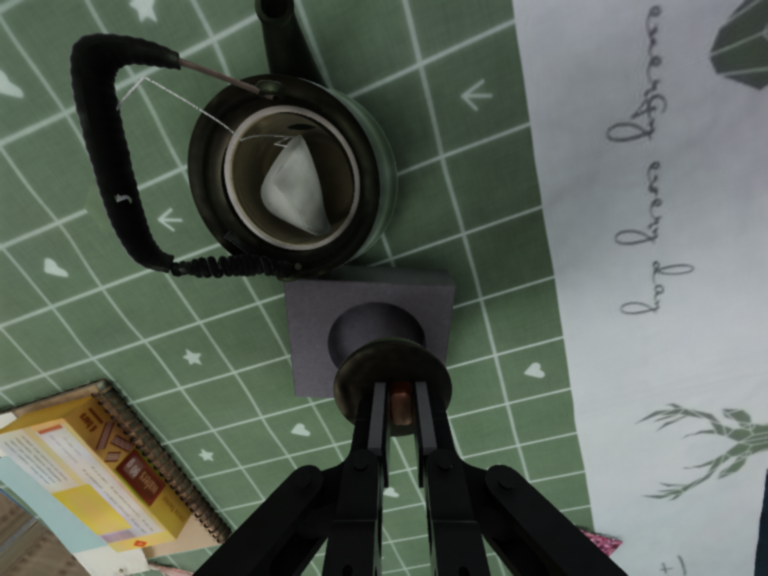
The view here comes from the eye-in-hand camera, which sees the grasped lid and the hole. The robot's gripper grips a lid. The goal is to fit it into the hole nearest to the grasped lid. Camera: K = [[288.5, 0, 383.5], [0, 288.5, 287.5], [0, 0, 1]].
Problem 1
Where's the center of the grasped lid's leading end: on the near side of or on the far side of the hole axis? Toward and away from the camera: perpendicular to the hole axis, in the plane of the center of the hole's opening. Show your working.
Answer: Leading end at (392,375), hole at (376,346)
Gap along the axis ≈ 22.9 mm
Pushed straight in, it lands at (392,351)
Its miss has a component of 3.7 px to the far side
Scale that way ≈ 1.39 px/mm
Offset = 3.7 / 1.39 = 2.7 mm
Answer: far side

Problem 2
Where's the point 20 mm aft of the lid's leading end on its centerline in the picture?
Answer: (392,403)

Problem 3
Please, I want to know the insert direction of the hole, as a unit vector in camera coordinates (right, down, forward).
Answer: [0.03, -0.36, 0.93]

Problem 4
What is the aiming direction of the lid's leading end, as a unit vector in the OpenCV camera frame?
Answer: [0.02, -0.38, 0.92]

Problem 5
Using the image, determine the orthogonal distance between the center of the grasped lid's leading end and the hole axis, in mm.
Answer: 10.1 mm
